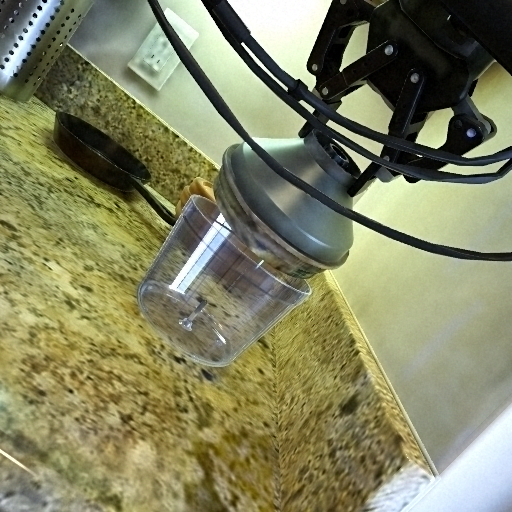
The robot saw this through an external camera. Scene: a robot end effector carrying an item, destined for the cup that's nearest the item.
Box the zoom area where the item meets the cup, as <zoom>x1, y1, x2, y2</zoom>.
<zoom>140, 100, 410, 370</zoom>
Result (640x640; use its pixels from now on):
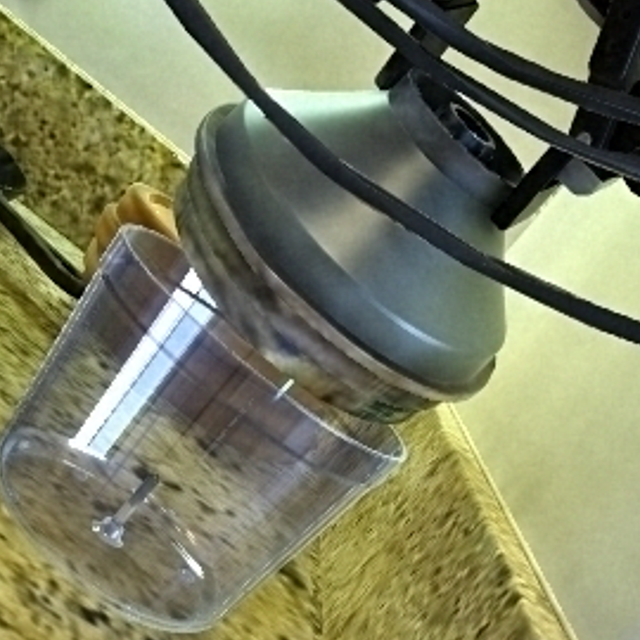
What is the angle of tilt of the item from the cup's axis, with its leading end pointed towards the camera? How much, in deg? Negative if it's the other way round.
-17
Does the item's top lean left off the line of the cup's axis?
No
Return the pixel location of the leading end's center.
(304, 293)
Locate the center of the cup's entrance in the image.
(267, 340)
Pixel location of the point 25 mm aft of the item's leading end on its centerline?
(350, 248)
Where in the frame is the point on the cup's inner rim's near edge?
(245, 367)
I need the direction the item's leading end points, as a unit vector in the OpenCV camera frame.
[-0.64, 0.62, 0.46]
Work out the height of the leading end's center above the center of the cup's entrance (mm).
22.5
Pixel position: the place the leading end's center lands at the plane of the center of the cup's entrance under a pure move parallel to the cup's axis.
(266, 339)
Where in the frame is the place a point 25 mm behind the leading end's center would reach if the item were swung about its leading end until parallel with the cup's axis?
(348, 240)
